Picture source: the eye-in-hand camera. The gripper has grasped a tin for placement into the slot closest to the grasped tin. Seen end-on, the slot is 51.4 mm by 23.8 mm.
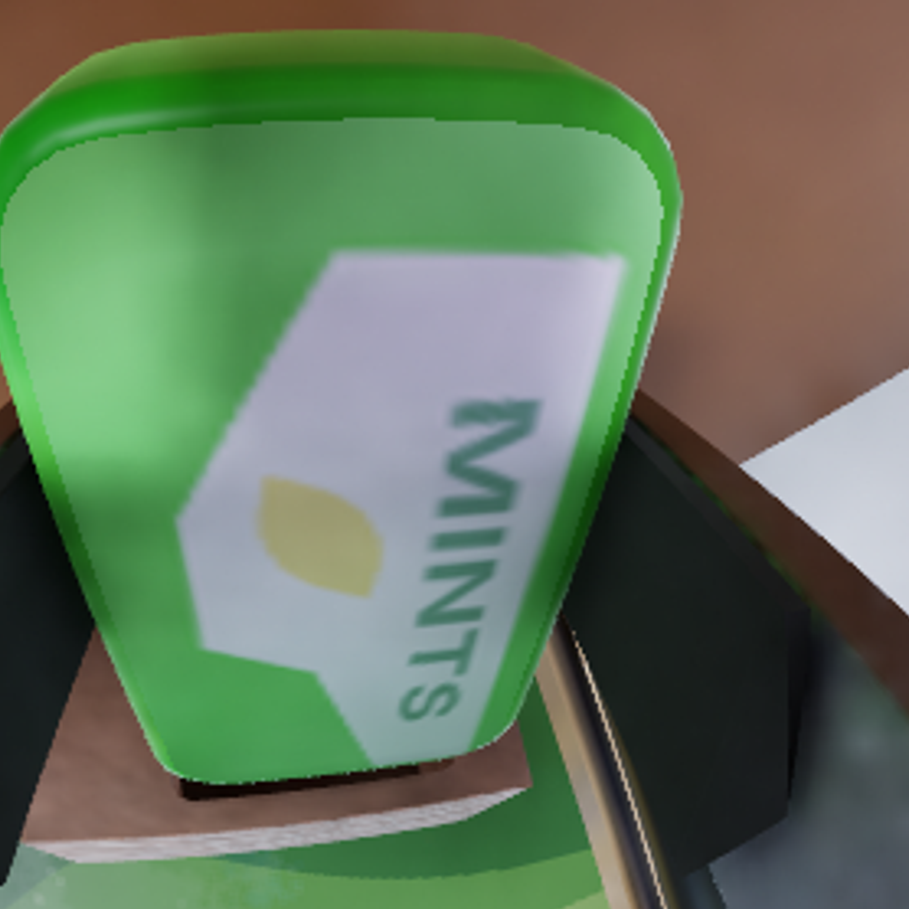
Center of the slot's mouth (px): [310, 724]
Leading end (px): [330, 715]
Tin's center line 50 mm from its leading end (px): [328, 457]
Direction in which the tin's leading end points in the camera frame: [-0.02, 0.72, 0.70]
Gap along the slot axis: 23.6 mm
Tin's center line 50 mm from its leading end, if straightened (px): [400, 559]
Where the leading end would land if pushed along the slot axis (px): [315, 750]
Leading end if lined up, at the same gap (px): [325, 685]

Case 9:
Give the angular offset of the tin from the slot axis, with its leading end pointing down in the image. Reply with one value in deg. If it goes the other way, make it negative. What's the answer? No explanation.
13.1

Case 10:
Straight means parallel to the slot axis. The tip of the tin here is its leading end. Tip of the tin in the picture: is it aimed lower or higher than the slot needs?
lower

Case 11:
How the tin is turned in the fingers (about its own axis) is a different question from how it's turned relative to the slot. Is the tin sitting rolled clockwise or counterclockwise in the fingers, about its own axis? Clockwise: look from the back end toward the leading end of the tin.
Counterclockwise

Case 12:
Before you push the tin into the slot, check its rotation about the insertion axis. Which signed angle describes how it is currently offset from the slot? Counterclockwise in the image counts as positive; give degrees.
-2.2°

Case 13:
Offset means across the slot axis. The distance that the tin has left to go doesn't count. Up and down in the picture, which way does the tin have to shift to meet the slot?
Up

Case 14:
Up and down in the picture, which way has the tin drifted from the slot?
Down
